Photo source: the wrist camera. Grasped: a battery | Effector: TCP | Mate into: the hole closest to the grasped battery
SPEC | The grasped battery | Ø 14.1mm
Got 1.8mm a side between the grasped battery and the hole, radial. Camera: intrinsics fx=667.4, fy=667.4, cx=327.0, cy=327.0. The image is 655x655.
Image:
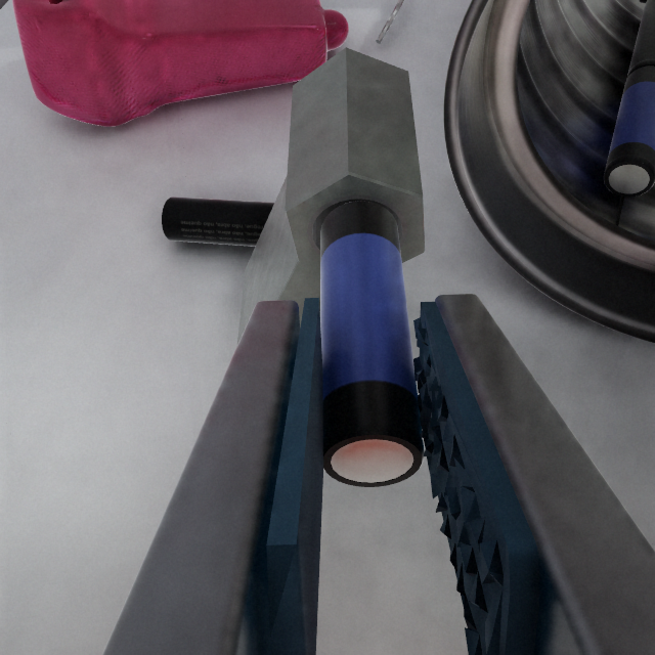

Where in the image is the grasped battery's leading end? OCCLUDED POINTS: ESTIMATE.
(358, 225)
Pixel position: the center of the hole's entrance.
(357, 232)
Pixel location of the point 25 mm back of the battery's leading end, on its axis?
(364, 324)
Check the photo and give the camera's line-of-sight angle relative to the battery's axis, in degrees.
39°
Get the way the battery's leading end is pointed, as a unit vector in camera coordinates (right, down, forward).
[0.00, -0.74, 0.68]
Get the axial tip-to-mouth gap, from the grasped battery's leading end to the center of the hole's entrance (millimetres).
4.0 mm
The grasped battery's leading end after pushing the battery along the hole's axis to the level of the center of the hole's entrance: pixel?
(358, 210)
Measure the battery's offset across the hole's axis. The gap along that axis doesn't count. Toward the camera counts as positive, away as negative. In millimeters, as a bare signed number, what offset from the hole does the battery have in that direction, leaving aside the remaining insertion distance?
5.9
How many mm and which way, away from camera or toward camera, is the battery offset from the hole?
5.9 mm toward the camera.
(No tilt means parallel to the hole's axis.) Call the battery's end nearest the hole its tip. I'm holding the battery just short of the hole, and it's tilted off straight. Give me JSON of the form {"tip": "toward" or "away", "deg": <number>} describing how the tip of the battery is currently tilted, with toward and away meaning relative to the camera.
{"tip": "away", "deg": 6}
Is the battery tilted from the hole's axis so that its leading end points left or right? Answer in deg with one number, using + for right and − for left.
-1
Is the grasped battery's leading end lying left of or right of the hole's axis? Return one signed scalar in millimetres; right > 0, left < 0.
0.4
